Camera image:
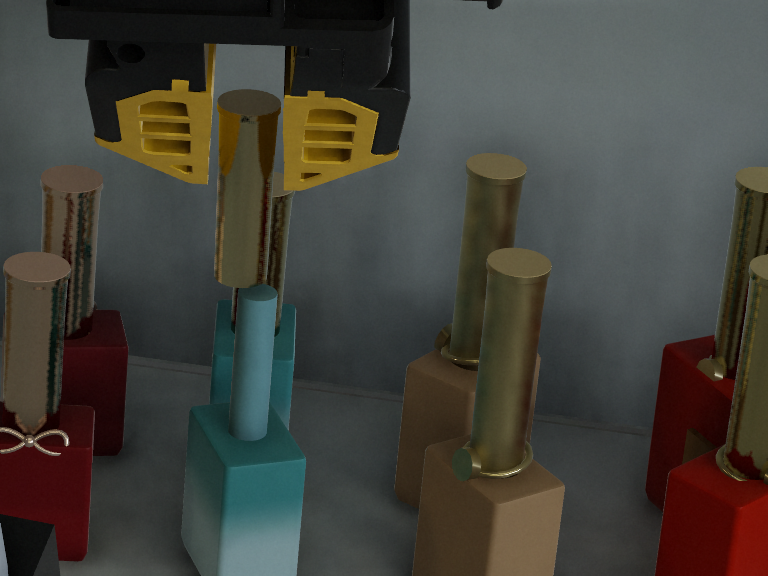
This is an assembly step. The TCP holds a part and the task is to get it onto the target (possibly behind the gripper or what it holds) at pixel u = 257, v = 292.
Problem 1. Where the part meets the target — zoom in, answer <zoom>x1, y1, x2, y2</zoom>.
<zoom>160, 180, 350, 370</zoom>
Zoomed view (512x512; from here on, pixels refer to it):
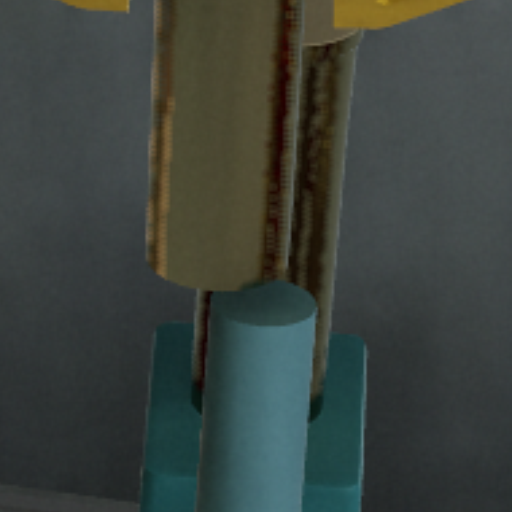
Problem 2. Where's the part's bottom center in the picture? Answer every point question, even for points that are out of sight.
(217, 258)
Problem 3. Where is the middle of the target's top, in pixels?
(263, 302)
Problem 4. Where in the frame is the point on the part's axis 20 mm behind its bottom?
(227, 52)
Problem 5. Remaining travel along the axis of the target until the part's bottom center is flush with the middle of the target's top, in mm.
1.8 mm
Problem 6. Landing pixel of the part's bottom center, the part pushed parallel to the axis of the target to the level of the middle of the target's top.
(215, 276)
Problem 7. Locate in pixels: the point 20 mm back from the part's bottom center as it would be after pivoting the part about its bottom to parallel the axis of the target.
(232, 52)
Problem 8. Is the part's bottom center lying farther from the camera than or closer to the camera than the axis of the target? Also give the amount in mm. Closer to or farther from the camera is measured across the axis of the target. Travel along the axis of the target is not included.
Farther, 4.2 mm
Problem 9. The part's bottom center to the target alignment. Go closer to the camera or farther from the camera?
Closer
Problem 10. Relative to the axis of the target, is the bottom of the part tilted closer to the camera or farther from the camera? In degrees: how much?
0°
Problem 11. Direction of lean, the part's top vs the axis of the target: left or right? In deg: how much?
Left, 1°
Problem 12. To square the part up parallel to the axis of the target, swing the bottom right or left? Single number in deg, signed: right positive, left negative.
-1
